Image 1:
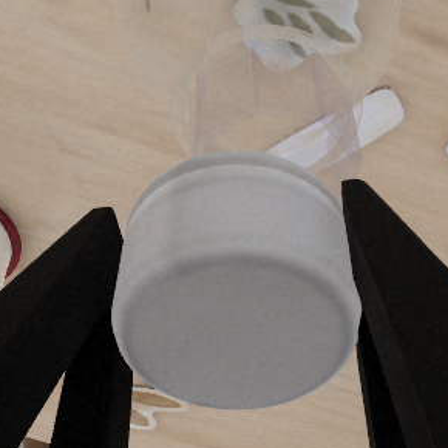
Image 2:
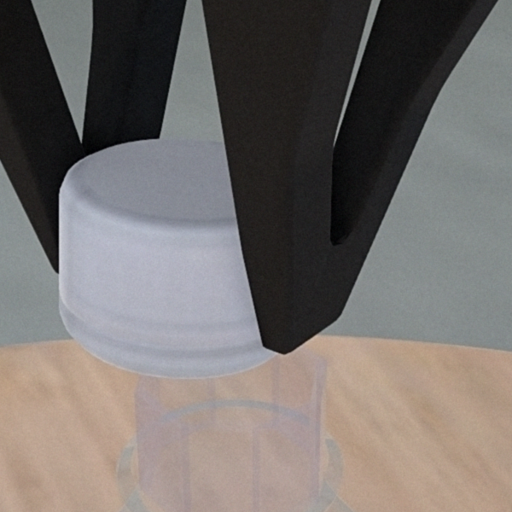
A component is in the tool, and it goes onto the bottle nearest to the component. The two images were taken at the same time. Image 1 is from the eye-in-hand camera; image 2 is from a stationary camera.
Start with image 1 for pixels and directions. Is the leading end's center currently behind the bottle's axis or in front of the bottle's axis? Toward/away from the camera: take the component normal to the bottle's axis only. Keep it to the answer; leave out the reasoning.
Behind
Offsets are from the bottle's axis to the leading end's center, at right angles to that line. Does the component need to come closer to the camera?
Yes.
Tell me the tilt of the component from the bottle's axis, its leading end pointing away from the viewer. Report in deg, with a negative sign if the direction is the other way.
6.9
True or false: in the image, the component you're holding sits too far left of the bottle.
True
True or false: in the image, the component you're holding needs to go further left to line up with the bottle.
False
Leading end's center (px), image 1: (237, 232)
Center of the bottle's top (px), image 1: (273, 176)
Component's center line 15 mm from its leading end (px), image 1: (237, 305)
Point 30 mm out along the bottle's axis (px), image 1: (283, 342)
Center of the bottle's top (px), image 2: (231, 376)
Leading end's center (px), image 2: (179, 327)
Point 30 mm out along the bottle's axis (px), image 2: (228, 180)
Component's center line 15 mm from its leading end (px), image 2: (184, 225)
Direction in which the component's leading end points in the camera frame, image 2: [-0.06, 0.89, 0.45]
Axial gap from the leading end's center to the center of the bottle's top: 7.6 mm
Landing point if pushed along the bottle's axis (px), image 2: (181, 373)
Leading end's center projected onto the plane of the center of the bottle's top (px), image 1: (236, 196)
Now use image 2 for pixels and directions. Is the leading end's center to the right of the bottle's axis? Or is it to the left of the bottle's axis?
Left
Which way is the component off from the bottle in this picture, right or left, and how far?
Left, 6.8 mm
